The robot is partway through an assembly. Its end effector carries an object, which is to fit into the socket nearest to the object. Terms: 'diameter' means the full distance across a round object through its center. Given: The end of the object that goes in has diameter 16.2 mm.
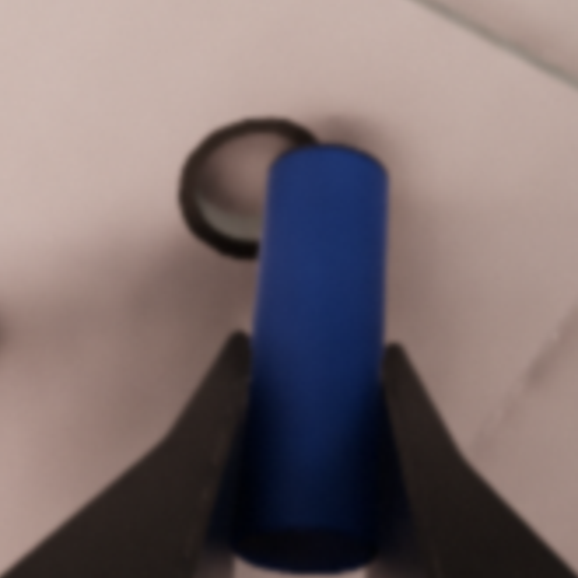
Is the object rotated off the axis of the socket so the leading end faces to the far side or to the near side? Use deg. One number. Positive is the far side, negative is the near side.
-25
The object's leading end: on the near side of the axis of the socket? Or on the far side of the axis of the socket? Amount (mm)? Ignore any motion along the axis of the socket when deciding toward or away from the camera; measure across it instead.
Near side, 2.4 mm
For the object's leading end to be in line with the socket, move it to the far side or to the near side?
Far side
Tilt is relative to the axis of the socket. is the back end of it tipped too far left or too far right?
left
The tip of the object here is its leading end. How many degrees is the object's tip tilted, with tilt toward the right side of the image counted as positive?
19°
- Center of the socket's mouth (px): x=257, y=189
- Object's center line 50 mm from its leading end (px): x=304, y=555
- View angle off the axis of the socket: 29°
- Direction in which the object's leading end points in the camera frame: [0.04, -0.82, 0.58]
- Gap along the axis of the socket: 7.1 mm
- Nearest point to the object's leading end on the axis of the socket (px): x=264, y=214
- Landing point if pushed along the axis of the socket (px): x=319, y=152
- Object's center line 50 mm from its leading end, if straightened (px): x=422, y=410
